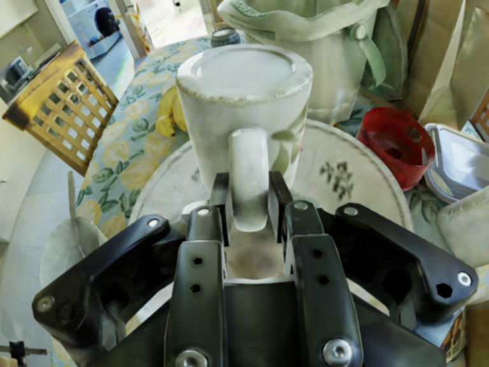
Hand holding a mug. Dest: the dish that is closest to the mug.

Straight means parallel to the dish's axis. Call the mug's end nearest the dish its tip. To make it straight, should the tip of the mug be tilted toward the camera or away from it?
The tip should be tilted 3.1° away from the camera.
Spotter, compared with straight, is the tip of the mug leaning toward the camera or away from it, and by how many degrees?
Toward the camera, 3.1°
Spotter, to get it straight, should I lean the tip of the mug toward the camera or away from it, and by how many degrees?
Away from the camera, 3.1°
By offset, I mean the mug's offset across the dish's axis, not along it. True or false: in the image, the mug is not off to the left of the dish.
False
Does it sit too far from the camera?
Yes.
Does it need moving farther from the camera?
No.
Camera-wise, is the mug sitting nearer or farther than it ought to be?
farther
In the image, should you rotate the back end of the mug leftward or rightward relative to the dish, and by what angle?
Leftward, 7.0°
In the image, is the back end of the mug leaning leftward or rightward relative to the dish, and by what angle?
Rightward, 7.0°
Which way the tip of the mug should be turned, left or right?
It should be turned to the right.
